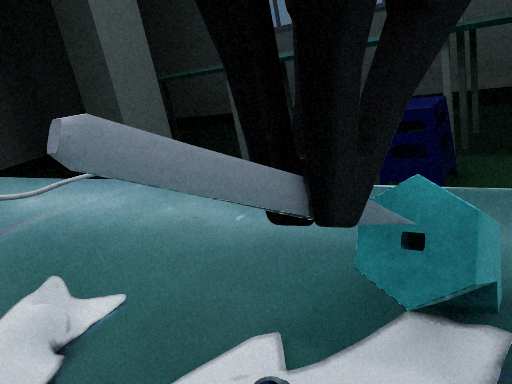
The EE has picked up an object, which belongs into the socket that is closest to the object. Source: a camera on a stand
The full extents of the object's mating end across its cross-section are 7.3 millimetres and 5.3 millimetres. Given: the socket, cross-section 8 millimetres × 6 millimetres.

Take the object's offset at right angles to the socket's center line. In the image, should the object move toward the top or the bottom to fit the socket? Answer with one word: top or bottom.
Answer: bottom
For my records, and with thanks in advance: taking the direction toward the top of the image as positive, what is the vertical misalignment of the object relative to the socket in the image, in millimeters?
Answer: +5.1 mm
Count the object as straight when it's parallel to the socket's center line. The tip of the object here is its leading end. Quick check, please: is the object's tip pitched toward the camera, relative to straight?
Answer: Yes
